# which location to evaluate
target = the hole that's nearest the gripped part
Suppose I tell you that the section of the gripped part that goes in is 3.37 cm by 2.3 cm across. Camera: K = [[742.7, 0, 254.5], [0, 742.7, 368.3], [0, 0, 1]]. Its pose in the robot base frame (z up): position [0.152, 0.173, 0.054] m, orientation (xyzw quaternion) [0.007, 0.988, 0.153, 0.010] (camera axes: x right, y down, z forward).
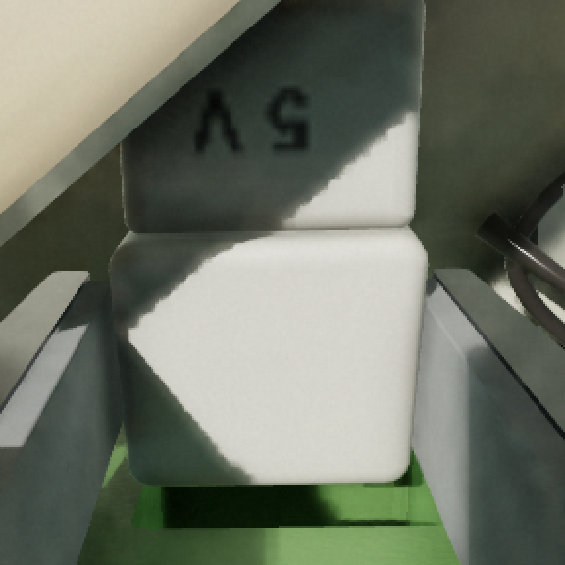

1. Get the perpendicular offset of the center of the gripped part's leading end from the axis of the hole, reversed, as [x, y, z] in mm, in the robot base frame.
[-2.3, 0.0, 2.9]

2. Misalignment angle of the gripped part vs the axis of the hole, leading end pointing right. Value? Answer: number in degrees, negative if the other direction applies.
0

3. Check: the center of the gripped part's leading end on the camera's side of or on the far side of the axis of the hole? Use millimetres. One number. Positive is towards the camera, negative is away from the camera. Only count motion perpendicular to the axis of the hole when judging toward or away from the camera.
-2.9

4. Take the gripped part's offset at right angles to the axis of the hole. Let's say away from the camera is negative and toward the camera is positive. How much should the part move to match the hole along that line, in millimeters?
+2.9 mm

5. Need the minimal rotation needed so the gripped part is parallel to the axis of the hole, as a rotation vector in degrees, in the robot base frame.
[7, 0, -1]

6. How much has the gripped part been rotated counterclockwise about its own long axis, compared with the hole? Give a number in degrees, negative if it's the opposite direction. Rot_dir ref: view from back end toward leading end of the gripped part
-1

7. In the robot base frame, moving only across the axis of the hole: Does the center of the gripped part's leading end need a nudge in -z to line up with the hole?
no

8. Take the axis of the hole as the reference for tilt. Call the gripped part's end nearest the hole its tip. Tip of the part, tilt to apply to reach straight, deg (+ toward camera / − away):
7°

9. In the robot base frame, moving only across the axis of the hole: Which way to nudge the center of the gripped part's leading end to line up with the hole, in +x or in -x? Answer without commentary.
-x

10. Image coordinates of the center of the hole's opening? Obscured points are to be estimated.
(287, 476)

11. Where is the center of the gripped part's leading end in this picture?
(269, 442)

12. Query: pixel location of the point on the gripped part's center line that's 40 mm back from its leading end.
(261, 121)

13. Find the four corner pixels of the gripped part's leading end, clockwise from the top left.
(158, 404), (382, 401), (408, 489), (131, 492)

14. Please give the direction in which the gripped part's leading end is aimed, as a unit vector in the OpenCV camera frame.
[0.03, 0.91, 0.41]

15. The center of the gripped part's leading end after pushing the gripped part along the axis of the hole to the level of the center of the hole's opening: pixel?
(269, 466)

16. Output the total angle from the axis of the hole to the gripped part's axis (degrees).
7°
